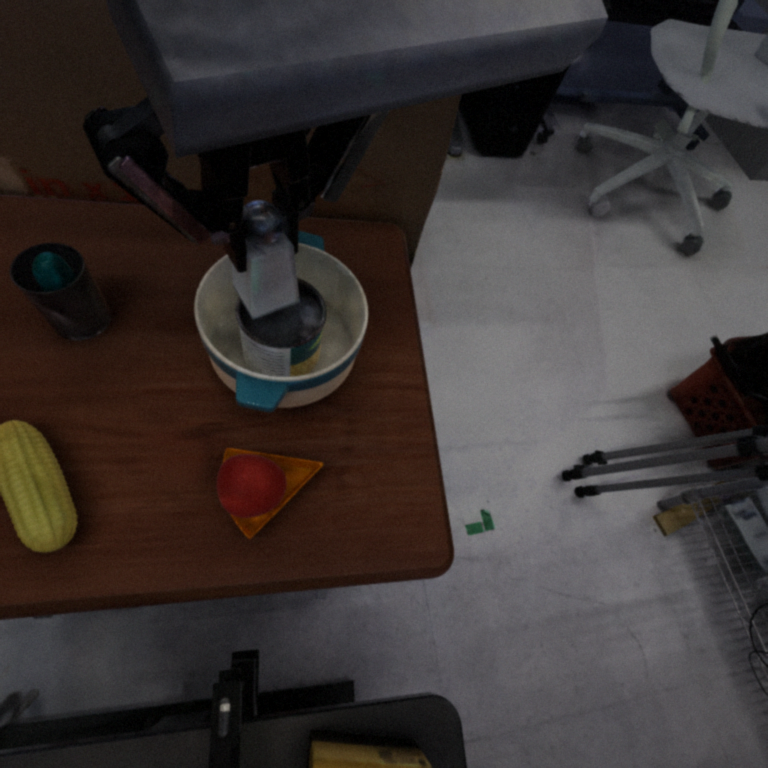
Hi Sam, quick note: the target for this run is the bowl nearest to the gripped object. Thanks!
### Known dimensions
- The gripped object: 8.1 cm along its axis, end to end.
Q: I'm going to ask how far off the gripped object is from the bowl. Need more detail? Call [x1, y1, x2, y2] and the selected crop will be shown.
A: [80, 160, 430, 510]
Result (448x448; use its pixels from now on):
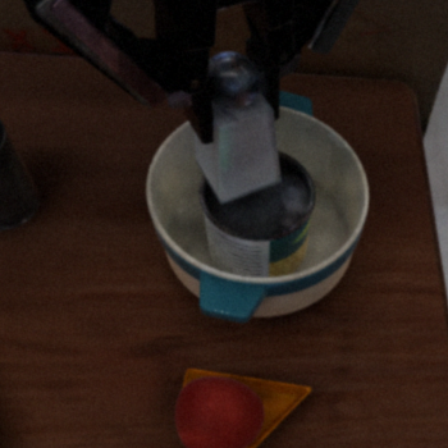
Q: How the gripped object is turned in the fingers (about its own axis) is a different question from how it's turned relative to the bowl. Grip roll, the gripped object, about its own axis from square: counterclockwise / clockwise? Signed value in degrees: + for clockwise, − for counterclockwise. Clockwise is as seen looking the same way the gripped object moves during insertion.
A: 0
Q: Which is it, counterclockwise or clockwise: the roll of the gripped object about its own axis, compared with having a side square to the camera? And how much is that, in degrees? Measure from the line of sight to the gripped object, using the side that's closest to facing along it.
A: Counterclockwise, 22°
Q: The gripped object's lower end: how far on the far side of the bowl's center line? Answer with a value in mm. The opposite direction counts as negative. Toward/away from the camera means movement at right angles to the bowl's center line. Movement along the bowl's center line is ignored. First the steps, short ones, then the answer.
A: Lower end at (238, 172), bowl at (261, 185)
Gap along the axis ≈ 6.9 mm
Pushed straight in, it lands at (239, 179)
Its miss has a component of 5.2 px to the far side
Scale that way ≈ 1.42 px/mm
Offset = 5.2 / 1.42 = 3.7 mm
Final answer: 3.7
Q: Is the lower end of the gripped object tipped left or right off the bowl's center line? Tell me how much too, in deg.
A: Right, 1°
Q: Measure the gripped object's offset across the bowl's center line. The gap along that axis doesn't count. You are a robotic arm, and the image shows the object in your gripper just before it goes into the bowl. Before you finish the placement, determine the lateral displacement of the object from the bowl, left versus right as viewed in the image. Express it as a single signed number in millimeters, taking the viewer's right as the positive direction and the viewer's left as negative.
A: -12.5 mm
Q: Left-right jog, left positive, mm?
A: -12.5 mm
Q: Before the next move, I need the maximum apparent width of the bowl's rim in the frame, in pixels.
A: 214 px
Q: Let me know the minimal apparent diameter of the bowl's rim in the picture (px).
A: 170 px
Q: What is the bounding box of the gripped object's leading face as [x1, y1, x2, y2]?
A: [195, 140, 282, 205]
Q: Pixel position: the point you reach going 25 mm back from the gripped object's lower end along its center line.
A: (236, 142)
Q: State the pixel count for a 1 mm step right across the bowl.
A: 1.8
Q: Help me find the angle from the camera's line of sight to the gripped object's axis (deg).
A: 38°
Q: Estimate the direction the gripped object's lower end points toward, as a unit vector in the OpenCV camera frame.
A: [-0.17, 0.45, 0.87]
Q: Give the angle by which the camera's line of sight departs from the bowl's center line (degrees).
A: 36°
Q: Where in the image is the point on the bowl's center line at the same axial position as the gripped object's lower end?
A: (261, 177)
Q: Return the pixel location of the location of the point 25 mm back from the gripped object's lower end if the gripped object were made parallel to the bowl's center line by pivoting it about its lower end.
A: (237, 142)
